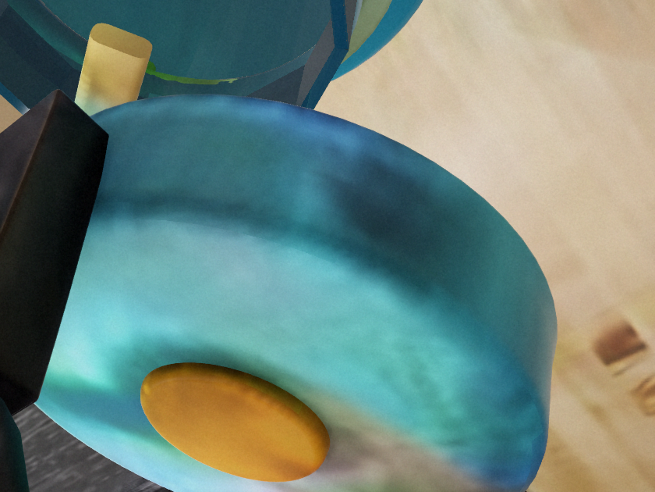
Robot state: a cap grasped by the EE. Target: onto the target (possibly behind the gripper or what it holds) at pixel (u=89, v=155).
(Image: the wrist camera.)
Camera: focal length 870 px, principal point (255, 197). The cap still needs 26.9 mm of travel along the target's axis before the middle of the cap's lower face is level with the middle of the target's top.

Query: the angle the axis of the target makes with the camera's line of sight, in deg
46°
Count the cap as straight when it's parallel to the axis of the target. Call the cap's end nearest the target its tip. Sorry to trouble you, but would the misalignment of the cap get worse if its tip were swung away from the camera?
No
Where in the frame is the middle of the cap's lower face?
(276, 295)
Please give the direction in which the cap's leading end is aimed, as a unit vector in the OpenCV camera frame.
[0.27, -0.72, 0.64]
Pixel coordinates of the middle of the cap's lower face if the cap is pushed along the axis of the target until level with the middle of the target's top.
(303, 158)
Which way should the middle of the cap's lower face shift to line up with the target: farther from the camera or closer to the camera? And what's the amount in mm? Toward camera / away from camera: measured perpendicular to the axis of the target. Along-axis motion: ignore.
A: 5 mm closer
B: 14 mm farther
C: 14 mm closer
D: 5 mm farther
B
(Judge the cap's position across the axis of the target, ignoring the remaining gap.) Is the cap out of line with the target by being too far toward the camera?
Yes
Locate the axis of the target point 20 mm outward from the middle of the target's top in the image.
(47, 247)
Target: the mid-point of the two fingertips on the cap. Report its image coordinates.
(233, 324)
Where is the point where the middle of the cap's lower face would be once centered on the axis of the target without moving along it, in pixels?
(30, 283)
